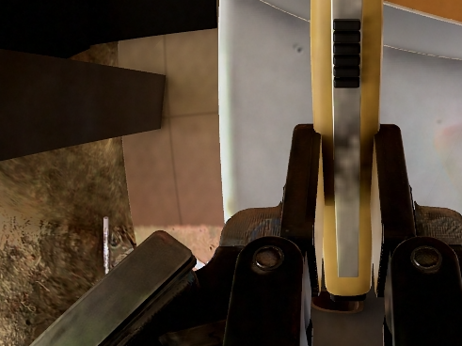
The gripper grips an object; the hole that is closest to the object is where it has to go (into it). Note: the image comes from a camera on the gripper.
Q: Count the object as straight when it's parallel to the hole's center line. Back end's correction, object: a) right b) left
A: a
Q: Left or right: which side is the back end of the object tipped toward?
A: Left
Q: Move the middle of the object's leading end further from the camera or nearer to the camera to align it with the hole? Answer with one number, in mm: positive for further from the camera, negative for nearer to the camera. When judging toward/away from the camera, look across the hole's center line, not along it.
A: 0.1
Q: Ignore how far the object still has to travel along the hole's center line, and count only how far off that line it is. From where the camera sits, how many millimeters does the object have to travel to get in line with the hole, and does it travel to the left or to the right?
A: 3.8 mm, to the left
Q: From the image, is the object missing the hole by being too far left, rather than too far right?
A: No
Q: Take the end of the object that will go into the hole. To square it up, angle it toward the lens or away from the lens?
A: Toward the lens
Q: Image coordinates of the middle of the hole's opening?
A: [335, 301]
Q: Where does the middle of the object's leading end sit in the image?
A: [348, 295]
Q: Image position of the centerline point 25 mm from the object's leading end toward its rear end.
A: [347, 245]
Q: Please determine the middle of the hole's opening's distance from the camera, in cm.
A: 15.9 cm
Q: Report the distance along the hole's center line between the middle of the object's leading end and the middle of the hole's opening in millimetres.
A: 3.8 mm
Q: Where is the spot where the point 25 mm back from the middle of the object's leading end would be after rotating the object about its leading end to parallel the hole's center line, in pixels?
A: [360, 234]
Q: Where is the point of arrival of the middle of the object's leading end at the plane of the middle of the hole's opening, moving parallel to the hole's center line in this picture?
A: [346, 303]
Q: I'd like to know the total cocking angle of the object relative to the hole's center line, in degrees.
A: 16
